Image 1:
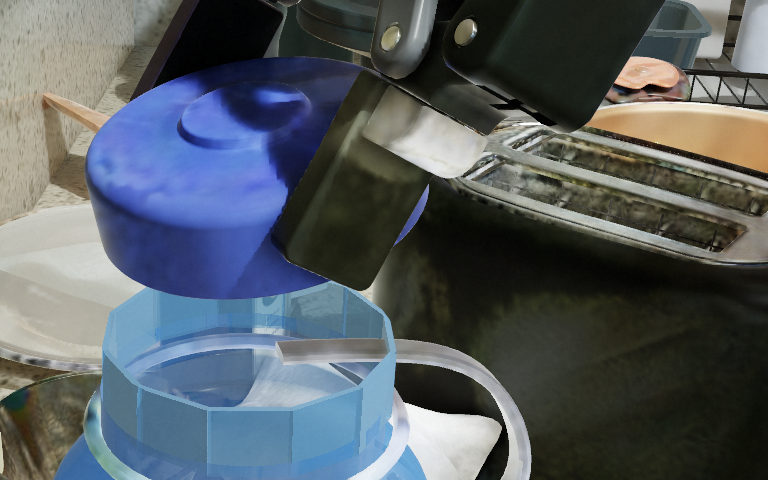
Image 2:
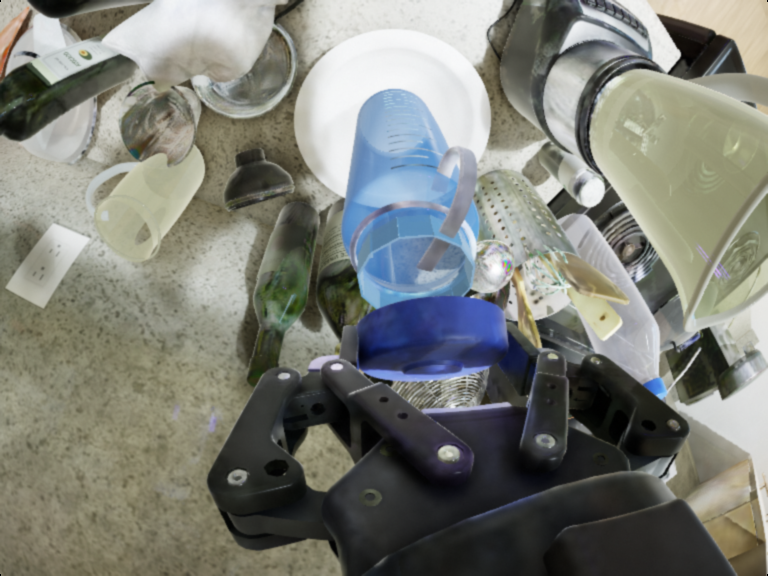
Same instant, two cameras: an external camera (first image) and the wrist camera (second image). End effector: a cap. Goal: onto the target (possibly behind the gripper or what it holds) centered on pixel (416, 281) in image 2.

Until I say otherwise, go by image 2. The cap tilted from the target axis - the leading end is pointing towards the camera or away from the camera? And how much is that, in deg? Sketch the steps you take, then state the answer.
If it were straight, the cap would be seen about 55° from end-on
It's seen about 69° from end-on
Its tail end leans 69 - 55 = 14° away from the camera, so its leading end points towards the camera
=> 14° towards
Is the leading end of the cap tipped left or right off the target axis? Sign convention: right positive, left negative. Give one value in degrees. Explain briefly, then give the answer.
Leading end at [431, 326]
20 mm back along its center line: [434, 366]
If it were straight, that would be at [436, 362]
The difference has a component of 2.5 px left
At about 2.16 px/mm, that's 2.5 / 2.16 = 1.2 mm
Its tail end leans asin(1.2 / 20) = 3° that way, so its leading end points right
=> +3
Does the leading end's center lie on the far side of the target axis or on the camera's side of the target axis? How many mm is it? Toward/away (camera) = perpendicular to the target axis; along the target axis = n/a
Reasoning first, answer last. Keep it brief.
Image 2: leading end at [431, 326], target at [416, 281]
Image 1: leading end at [267, 206], target at [250, 331]
Let g be the gap along the axis, d the offset away from image 2's camera, and s the offset to the right in image 2
s ≈ 4.1 mm
In image 2 it looks 23.0 mm out along the axis: 0.73 g + 0.68 d - 0.01 s = 23.0
In image 1 it looks 26.9 mm out along the axis: 0.87 g - 0.29 d - 0.4 s = 26.9
Solving: g = 32.5 mm, d = -1.0 mm
=> 1.0 mm to the camera's side
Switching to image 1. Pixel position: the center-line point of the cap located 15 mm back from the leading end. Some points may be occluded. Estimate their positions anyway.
[252, 144]
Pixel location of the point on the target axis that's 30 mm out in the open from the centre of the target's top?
[252, 211]
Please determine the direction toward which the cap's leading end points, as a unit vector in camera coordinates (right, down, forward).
[0.16, 0.84, 0.52]
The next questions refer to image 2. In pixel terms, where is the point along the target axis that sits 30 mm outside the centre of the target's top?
[422, 324]
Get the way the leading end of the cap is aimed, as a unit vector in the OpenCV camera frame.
[-0.02, -0.88, 0.47]
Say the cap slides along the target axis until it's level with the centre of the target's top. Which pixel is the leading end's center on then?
[423, 279]
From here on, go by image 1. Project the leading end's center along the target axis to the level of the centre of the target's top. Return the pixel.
[264, 337]
